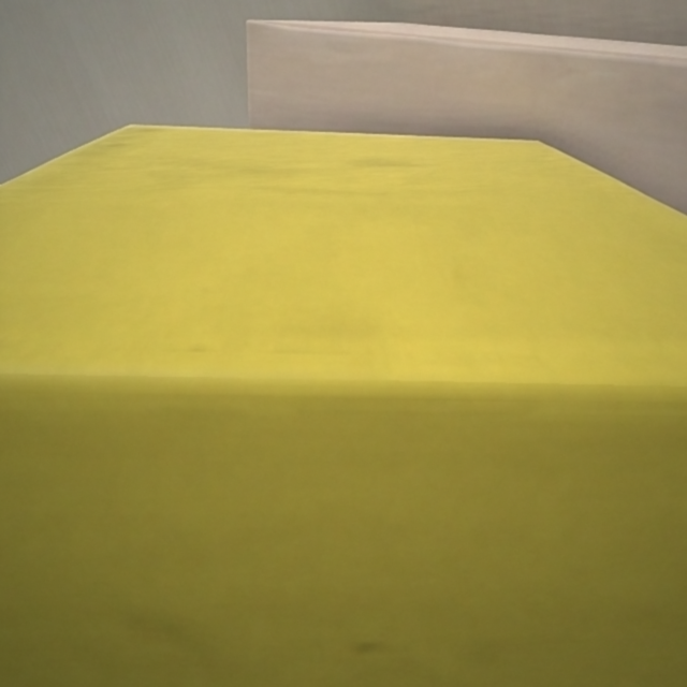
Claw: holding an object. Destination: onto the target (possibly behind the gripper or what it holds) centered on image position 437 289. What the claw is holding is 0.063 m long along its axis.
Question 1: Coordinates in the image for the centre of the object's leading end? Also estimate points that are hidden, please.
(331, 318)
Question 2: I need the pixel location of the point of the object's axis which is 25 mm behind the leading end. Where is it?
(332, 407)
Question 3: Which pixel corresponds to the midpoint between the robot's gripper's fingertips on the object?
(333, 437)
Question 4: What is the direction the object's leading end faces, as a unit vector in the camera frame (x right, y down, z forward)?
[-0.03, -0.49, 0.87]
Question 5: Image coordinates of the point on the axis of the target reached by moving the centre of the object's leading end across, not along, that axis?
(407, 330)
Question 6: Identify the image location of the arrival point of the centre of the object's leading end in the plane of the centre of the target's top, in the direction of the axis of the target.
(369, 281)
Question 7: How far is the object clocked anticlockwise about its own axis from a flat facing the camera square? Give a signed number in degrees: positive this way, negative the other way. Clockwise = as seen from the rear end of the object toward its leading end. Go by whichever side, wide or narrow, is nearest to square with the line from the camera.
-3
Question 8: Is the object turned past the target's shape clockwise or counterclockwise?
counterclockwise
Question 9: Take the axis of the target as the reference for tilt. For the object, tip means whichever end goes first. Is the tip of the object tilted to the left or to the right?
The tip is tilted to the left.
